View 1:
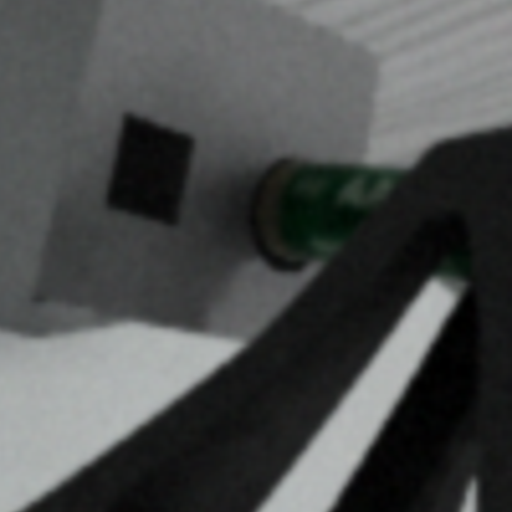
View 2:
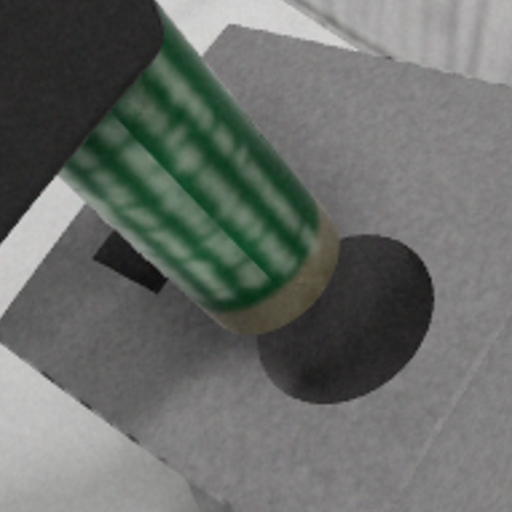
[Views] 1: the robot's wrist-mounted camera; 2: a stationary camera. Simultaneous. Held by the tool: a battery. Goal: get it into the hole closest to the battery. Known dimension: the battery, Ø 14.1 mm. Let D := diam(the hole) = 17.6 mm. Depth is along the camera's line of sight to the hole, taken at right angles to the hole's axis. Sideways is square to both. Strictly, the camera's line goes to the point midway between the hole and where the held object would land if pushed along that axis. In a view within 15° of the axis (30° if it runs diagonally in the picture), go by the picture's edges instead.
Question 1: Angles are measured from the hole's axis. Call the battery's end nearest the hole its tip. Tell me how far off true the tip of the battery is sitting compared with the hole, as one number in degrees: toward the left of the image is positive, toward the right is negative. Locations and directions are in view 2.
-2°
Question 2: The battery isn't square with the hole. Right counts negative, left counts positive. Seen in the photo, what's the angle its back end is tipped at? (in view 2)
2°
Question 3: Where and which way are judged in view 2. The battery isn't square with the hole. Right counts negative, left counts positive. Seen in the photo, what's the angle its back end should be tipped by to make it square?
-2°
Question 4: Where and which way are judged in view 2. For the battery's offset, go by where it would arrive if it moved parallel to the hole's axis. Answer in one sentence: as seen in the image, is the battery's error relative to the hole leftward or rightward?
Its error is leftward.
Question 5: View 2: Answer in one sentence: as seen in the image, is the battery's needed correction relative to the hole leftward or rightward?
Its needed correction is rightward.
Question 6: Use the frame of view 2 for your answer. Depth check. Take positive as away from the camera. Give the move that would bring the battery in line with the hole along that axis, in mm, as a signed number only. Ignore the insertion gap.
-5.3
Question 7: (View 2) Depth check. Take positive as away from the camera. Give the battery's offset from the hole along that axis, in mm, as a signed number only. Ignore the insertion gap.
+5.3
